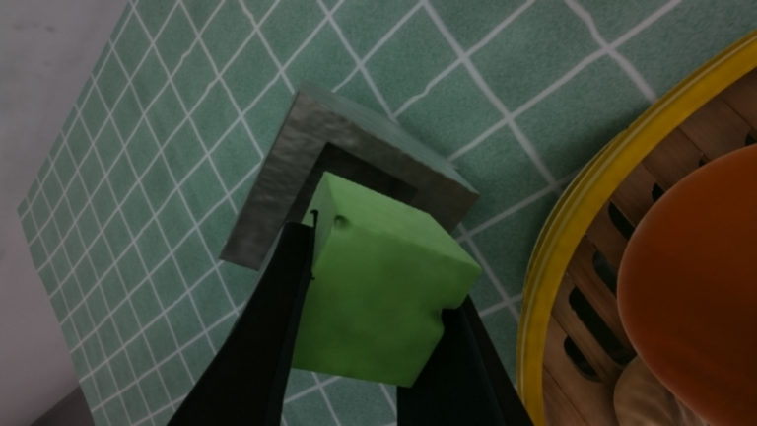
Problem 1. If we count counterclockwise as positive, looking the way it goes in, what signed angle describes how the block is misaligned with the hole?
3.6°
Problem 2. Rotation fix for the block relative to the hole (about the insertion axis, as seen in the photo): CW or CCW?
CW
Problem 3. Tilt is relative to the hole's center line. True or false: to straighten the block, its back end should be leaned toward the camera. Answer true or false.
false
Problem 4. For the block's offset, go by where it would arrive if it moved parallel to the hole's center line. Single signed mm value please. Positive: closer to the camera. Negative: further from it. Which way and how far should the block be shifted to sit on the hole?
-2
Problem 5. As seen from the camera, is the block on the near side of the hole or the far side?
near
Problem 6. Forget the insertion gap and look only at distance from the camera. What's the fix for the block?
Move it away from the camera.
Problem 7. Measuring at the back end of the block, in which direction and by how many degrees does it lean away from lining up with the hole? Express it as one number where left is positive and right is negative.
-4.8°
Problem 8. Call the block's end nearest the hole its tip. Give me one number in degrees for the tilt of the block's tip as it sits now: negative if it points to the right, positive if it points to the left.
+4.8°
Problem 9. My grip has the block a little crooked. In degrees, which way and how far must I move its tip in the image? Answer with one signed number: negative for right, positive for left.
-4.8°
